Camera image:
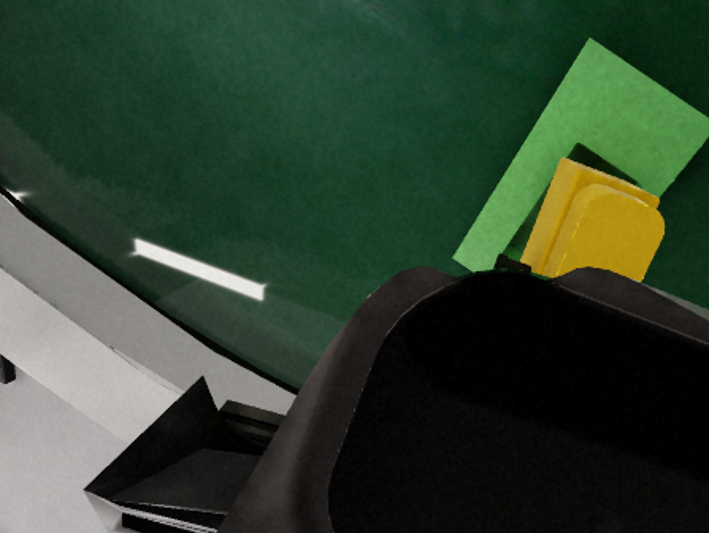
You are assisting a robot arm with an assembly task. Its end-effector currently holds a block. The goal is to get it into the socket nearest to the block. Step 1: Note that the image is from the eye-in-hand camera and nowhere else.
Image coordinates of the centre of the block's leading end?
(566, 233)
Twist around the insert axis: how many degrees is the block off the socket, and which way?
12.1°, counterclockwise
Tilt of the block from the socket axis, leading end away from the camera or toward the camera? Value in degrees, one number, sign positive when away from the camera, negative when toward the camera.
3.5
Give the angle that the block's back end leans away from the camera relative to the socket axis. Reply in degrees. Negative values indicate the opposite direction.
-3.5
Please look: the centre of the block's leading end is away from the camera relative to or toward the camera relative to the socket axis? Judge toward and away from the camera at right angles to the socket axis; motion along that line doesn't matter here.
away
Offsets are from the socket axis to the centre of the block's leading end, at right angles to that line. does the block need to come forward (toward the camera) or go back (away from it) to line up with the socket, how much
forward, 3 mm
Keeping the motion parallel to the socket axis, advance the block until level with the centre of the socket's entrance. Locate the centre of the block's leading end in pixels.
(568, 228)
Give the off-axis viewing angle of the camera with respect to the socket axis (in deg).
16.9 deg
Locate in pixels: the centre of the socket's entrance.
(567, 222)
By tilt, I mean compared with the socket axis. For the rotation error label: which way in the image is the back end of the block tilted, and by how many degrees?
Right, 13.3°
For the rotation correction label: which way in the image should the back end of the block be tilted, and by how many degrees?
Left, 13.3°
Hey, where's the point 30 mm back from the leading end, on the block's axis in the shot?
(580, 257)
